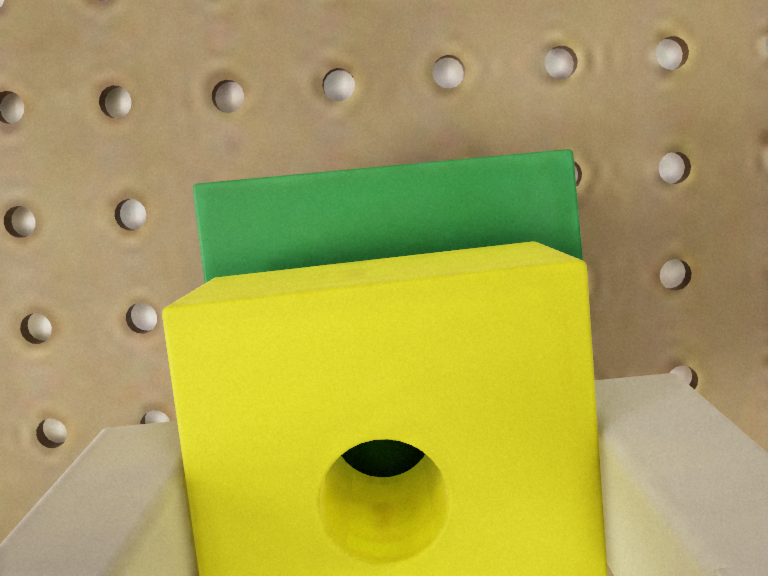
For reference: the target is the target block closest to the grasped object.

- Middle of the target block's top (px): (404, 358)

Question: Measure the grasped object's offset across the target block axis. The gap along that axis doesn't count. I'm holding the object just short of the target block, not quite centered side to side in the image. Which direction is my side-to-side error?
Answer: Leftward.

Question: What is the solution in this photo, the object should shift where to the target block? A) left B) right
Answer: B
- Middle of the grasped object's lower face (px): (392, 428)

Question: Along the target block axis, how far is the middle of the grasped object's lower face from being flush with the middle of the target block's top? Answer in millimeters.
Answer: Hard to tell when looking along the axis: roughly 0 to 13 mm. A look from the side would help.
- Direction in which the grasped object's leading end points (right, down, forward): [-0.01, -0.13, 0.99]
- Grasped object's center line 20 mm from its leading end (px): (395, 472)

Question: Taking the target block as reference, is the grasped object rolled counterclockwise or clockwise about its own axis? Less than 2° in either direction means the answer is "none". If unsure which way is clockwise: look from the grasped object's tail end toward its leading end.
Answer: none
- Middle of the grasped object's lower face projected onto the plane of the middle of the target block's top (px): (392, 416)

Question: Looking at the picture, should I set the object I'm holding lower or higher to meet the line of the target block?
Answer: higher
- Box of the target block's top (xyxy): [188, 143, 607, 559]
